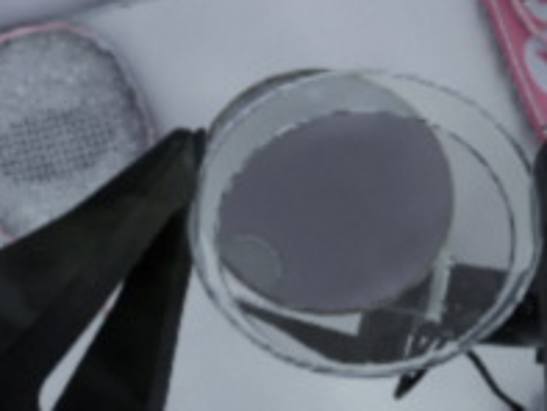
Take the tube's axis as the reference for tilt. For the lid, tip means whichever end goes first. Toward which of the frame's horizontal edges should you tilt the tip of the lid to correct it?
Toward the top edge

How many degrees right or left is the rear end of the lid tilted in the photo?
14° left.

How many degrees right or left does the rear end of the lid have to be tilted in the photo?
14° right.

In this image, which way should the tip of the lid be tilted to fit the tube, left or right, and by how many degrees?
Left, 14 degrees

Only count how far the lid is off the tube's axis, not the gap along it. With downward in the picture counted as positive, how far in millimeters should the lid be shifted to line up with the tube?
-13.3 mm

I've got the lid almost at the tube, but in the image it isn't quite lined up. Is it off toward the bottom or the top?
bottom

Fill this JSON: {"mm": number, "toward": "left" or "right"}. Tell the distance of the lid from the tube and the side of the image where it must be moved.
{"mm": 3.8, "toward": "left"}

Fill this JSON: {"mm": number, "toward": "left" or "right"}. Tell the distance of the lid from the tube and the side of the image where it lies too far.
{"mm": 3.8, "toward": "right"}

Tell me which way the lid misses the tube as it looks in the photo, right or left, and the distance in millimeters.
Right, 3.8 millimeters
